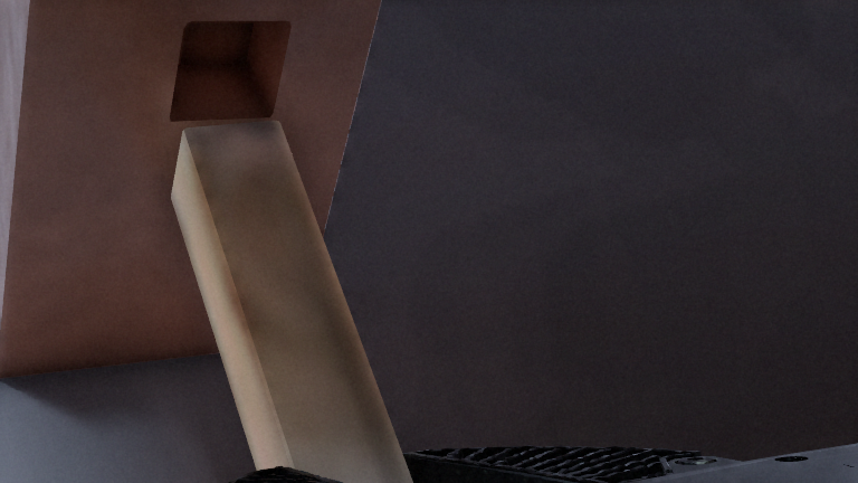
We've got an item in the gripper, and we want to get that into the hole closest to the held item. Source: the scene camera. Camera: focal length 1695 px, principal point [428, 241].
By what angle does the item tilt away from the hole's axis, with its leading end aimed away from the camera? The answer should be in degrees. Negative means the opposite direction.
-10
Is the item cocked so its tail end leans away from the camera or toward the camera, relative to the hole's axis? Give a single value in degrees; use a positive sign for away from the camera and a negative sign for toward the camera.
10
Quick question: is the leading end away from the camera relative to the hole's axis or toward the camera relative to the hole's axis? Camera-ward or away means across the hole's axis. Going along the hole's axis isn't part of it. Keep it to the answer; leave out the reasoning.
away
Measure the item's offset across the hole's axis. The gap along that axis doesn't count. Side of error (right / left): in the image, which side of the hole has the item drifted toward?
Left
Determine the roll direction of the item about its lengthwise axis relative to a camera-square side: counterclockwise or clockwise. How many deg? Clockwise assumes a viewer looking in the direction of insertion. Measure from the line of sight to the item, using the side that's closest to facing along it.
clockwise, 18°
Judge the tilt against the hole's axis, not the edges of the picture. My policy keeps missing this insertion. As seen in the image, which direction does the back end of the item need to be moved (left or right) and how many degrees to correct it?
Right, 5 degrees
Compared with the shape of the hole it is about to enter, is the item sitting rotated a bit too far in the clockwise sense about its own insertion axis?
No
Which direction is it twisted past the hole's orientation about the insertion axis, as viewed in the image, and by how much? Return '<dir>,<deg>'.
counterclockwise,4
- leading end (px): [224, 156]
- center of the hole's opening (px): [230, 71]
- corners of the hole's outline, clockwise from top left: [184, 21], [293, 18], [272, 117], [168, 123]
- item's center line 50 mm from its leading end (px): [302, 401]
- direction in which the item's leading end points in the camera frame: [-0.31, -0.80, 0.51]
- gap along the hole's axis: 4.8 mm
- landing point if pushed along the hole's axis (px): [216, 139]
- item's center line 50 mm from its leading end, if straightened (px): [315, 362]
